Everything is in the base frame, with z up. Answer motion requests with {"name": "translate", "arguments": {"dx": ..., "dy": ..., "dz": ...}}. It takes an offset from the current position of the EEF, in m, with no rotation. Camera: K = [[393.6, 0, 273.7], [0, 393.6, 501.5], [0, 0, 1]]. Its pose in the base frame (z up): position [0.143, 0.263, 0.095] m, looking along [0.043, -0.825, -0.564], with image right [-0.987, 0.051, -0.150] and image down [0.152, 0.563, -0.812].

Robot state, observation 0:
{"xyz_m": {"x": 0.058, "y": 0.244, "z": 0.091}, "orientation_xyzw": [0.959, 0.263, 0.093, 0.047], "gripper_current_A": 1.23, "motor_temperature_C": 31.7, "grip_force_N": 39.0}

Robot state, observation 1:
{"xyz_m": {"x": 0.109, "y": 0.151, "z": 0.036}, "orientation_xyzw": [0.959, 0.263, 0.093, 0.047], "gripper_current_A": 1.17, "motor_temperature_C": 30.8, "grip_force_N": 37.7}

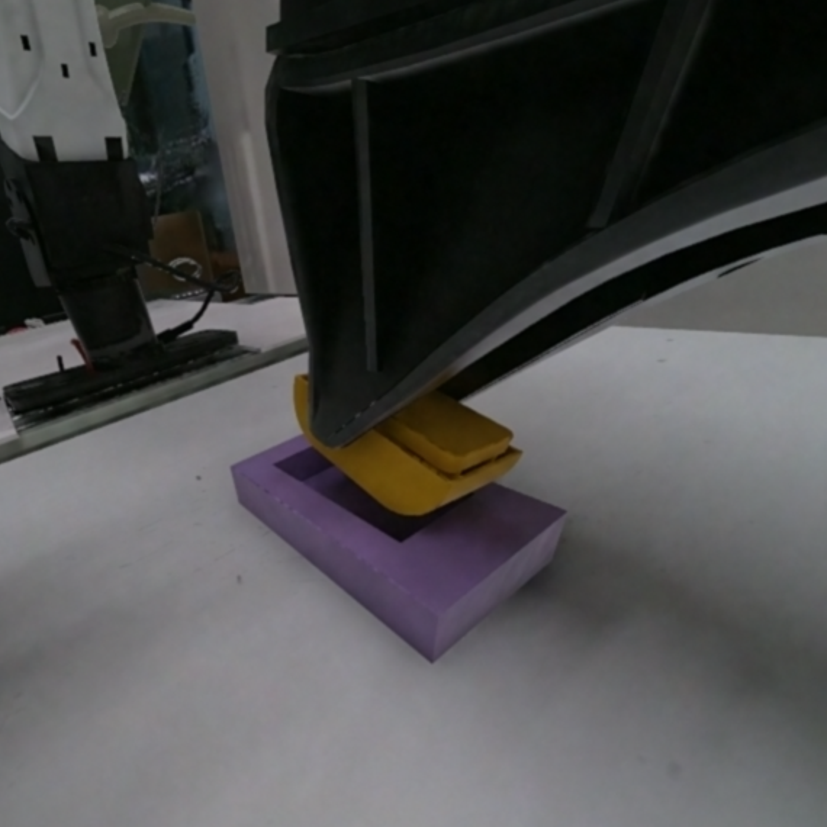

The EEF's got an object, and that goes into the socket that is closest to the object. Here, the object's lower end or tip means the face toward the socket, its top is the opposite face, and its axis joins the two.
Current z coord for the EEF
0.036 m
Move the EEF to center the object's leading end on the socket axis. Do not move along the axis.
{"name": "translate", "arguments": {"dx": 0.006, "dy": -0.004, "dz": 0.000}}
